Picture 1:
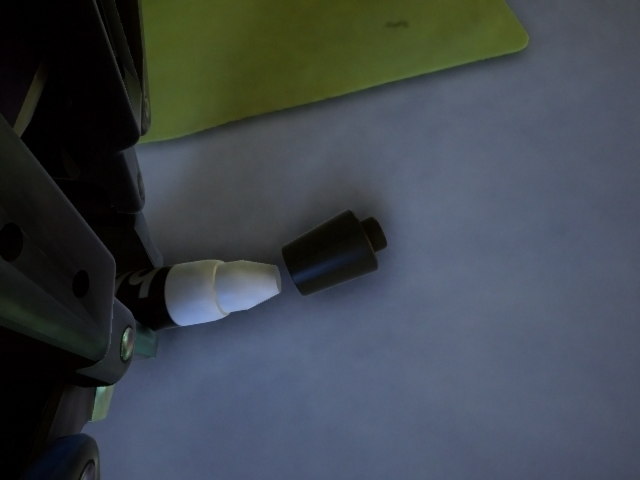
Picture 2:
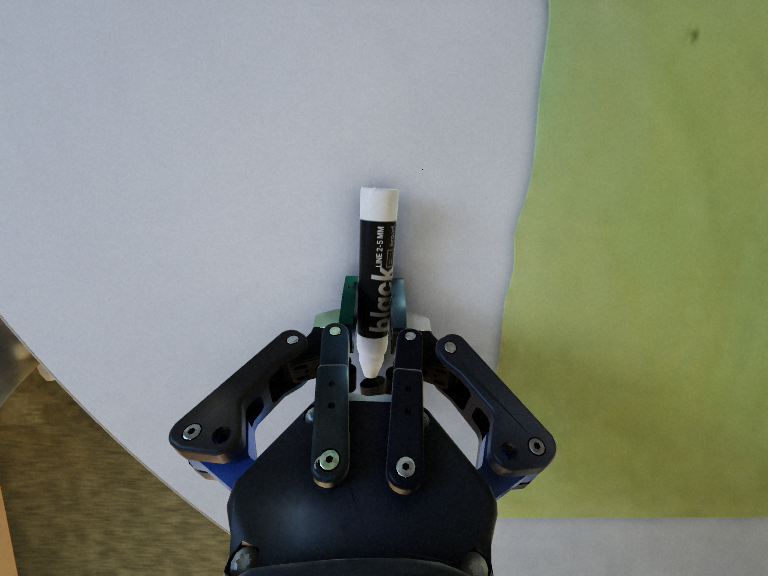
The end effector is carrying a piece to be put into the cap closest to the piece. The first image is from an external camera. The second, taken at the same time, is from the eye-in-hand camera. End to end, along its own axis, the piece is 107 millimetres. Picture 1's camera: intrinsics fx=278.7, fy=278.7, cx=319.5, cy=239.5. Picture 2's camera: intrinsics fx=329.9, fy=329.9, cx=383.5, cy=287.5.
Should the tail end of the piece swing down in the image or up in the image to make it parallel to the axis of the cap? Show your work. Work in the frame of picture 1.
Leading end at [278, 279]
30 mm back along its center line: [178, 295]
If it were straight, that would be at [186, 321]
The difference has a component of 27.5 px up in the image
At about 3.4 px/mm, that's 27.5 / 3.4 = 8.1 mm
Its tail end leans asin(8.1 / 30) = 16° that way, so its leading end points down in the image
So: Down
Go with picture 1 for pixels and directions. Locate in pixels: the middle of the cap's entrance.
[293, 271]
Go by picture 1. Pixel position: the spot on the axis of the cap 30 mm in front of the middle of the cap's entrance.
[201, 314]
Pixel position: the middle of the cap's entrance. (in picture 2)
[372, 381]
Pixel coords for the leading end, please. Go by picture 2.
[370, 374]
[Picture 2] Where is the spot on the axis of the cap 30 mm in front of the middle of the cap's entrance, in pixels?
[362, 335]
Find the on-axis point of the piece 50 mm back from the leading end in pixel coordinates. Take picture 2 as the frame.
[374, 296]
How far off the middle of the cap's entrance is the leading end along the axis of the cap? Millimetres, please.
5.0 mm
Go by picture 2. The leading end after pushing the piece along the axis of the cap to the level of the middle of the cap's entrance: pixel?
[372, 381]
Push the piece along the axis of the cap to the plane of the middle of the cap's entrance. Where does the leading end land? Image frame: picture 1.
[293, 271]
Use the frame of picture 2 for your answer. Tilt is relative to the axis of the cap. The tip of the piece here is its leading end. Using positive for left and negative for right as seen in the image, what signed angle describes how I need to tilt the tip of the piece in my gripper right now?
-13°
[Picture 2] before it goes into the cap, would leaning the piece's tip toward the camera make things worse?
no
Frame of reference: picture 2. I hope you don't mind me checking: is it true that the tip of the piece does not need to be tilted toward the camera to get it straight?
No
